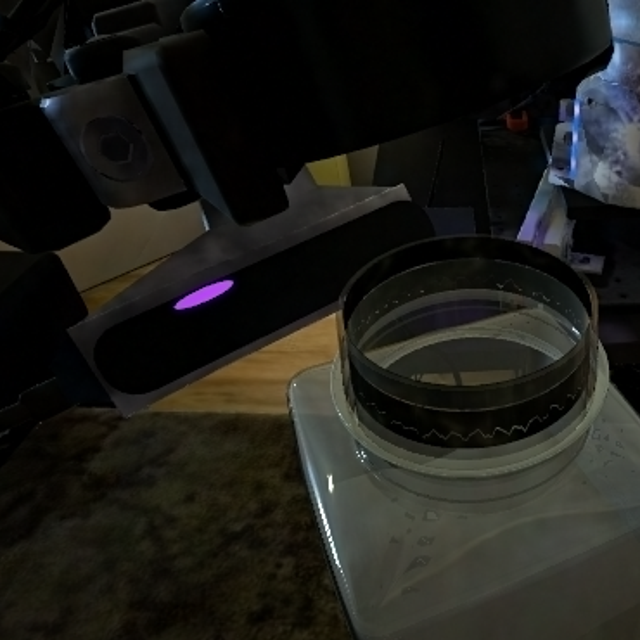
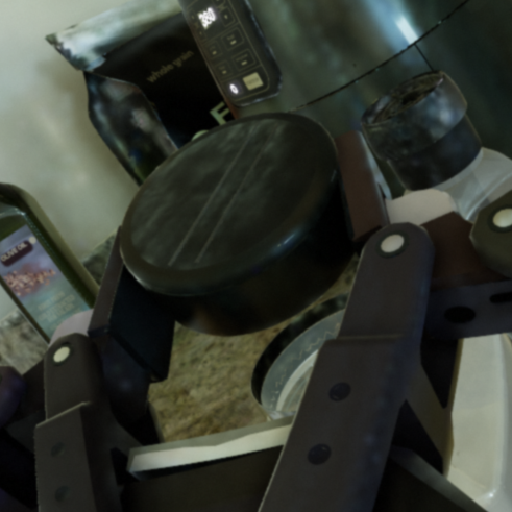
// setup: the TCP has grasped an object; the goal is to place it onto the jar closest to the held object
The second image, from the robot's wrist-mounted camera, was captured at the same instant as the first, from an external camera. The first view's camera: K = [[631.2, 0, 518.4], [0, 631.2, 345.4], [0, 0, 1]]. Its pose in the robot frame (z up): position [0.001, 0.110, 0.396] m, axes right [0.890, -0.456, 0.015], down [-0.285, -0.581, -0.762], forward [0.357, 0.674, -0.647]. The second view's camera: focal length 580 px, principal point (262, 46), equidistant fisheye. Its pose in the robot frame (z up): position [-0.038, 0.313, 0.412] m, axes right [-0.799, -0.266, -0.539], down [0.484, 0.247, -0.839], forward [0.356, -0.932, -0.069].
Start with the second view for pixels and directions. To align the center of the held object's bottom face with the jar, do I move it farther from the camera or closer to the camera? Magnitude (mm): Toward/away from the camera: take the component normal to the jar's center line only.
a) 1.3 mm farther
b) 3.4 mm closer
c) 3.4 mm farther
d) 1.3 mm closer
c

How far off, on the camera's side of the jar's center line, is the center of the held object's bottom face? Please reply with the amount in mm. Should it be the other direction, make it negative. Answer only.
3.4

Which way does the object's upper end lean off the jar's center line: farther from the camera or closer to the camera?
Closer

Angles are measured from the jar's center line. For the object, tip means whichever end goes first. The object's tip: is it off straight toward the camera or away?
Away, by 20°.

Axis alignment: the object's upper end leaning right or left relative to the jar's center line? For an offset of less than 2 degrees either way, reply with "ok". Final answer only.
ok
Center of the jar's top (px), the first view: (468, 300)
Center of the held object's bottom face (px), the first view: (431, 98)
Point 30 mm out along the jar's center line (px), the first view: (461, 144)
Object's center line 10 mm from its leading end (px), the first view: (406, 25)
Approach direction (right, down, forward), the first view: [-0.01, 0.76, 0.65]
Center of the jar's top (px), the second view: (323, 347)
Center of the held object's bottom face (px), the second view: (257, 242)
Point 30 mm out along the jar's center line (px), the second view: (262, 266)
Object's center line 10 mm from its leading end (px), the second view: (238, 215)
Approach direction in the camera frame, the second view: [0.54, 0.84, 0.07]
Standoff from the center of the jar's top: 37.2 mm
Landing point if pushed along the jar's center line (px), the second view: (334, 347)
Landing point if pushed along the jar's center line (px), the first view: (446, 301)

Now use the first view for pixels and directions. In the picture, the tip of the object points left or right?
right
